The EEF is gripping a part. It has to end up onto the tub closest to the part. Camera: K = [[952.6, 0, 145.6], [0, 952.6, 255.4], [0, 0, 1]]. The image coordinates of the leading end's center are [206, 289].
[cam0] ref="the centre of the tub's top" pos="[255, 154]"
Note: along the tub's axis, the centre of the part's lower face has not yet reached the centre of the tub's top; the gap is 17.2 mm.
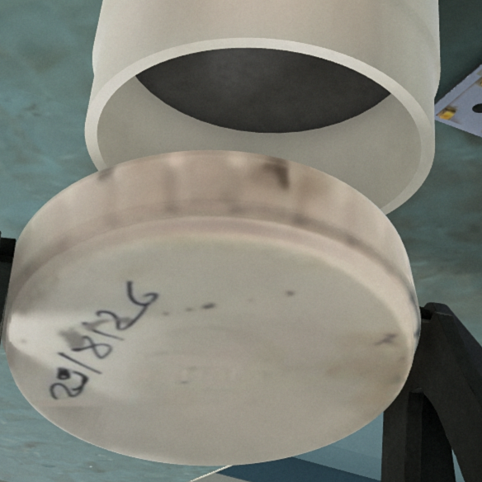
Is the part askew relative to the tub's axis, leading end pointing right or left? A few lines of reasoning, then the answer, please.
Leading end at [206, 289]
10 mm back along its center line: [207, 341]
If it were straight, that would be at [200, 347]
The difference has a component of 6.0 px right
At about 6.55 px/mm, that's 6.0 / 6.55 = 0.9 mm
Its tail end leans asin(0.9 / 10) = 5° that way, so its leading end points left
Final answer: Left
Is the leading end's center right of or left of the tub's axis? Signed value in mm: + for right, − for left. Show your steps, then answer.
Leading end at [206, 289], tub at [255, 154]
Gap along the axis ≈ 17.2 mm
Pushed straight on, it lands at [216, 198]
Its miss has a component of 33.7 px left
Scale that way ≈ 6.25 px/mm
Offset = 33.7 / 6.25 = 5.4 mm
Final answer: -5.4
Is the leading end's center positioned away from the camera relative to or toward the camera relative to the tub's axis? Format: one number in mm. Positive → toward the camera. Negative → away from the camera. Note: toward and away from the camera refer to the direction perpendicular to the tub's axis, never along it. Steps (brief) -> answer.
Leading end at [206, 289], tub at [255, 154]
Gap along the axis ≈ 17.2 mm
Pushed straight on, it lands at [216, 198]
Its miss has a component of 46.7 px away from the camera
Scale that way ≈ 3.41 px/mm
Offset = 46.7 / 3.41 = 13.7 mm
Final answer: -13.7
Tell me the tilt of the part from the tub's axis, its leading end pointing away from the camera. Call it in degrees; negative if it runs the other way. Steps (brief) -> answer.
Leading end at [206, 289]
10 mm back along its center line: [207, 341]
If it were straight, that would be at [200, 347]
The difference has a component of 5.3 px toward the camera
At about 2.56 px/mm, that's 5.3 / 2.56 = 2.1 mm
Its tail end leans asin(2.1 / 10) = 12° that way, so its leading end points away from the camera
Final answer: +12
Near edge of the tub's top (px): [270, 37]
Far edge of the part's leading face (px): [202, 394]
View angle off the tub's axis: 55 degrees
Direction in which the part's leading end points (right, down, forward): [0.04, -0.76, 0.64]
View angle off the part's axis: 52 degrees
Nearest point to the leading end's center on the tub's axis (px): [246, 252]
